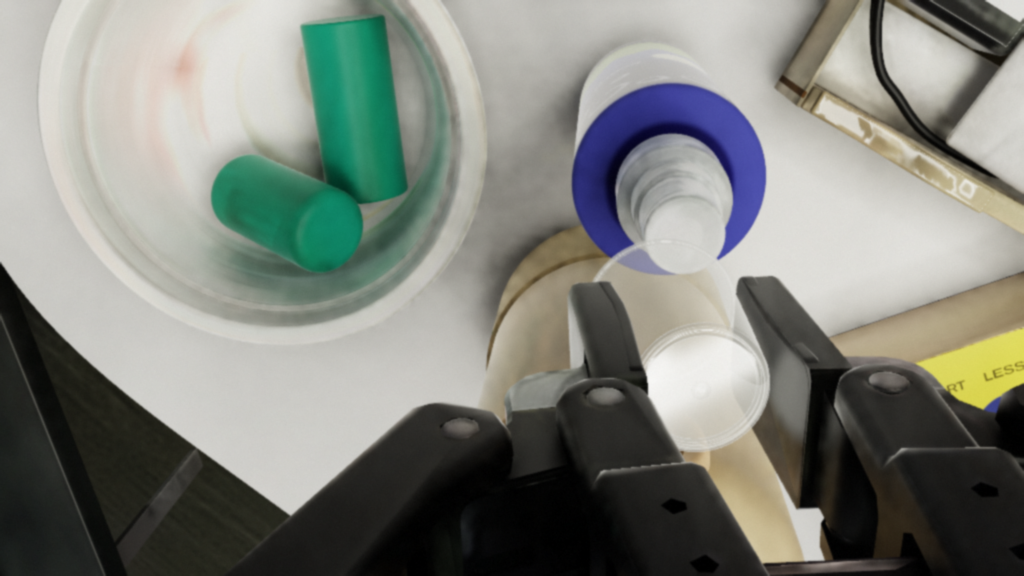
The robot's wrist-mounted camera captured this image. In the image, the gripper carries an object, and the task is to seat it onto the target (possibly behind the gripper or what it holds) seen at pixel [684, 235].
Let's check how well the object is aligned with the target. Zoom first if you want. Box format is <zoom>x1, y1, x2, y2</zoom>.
<zoom>540, 170, 820, 450</zoom>
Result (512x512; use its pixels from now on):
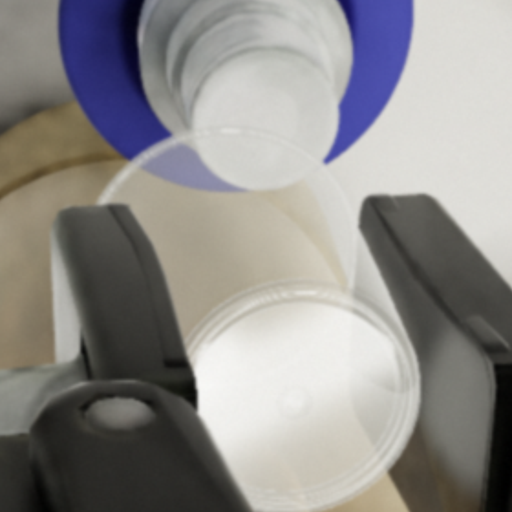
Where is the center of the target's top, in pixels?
x=264, y=120
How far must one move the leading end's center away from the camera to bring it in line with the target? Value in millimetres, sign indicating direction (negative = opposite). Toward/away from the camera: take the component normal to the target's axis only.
-1.3
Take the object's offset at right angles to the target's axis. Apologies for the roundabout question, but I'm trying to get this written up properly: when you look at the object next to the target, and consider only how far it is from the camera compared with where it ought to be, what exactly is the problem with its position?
It's too far from the camera
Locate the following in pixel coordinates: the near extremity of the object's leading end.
x=189, y=129
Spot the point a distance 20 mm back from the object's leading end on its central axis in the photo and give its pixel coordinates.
x=261, y=339
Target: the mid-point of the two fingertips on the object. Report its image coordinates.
x=242, y=296
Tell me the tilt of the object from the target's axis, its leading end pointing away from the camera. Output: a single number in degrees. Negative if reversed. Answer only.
-3
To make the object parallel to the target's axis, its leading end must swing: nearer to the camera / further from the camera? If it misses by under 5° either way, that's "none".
none
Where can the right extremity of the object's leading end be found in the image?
x=356, y=221
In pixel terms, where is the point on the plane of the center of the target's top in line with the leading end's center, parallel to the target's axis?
x=200, y=146
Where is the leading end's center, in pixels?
x=219, y=259
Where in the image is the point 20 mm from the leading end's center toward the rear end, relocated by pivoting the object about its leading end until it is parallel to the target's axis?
x=232, y=336
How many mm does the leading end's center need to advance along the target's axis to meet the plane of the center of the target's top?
39.2 mm
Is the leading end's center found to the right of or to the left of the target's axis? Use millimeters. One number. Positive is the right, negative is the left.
-7.9
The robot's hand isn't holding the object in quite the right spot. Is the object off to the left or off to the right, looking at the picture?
It's off to the left.
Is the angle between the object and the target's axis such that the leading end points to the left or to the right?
Left
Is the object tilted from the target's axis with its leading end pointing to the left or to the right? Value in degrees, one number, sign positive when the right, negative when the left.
-7
